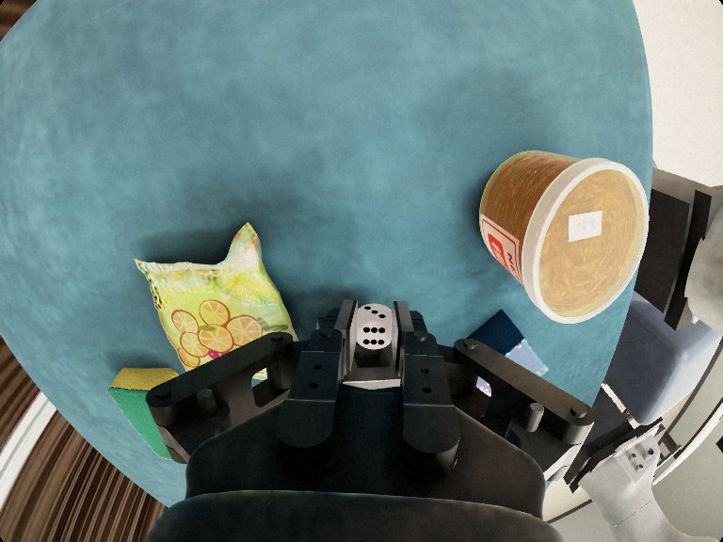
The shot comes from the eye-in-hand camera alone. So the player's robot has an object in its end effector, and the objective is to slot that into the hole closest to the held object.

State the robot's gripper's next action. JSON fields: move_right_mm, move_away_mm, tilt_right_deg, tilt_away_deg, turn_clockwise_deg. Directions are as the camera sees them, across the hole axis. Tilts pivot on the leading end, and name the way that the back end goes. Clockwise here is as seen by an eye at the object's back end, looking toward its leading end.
{"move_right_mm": 0.3, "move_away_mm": -2.3, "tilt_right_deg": 8, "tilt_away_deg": 1, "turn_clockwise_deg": -14}
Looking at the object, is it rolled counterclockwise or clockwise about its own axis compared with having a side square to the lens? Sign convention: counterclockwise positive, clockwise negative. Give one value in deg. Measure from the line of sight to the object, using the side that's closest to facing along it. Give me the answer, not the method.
1
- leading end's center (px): [373, 339]
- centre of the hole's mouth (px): [370, 355]
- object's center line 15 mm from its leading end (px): [374, 316]
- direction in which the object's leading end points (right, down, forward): [-0.01, 0.91, 0.42]
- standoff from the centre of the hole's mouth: 10 mm
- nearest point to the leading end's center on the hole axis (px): [373, 342]
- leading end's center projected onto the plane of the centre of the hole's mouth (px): [370, 353]
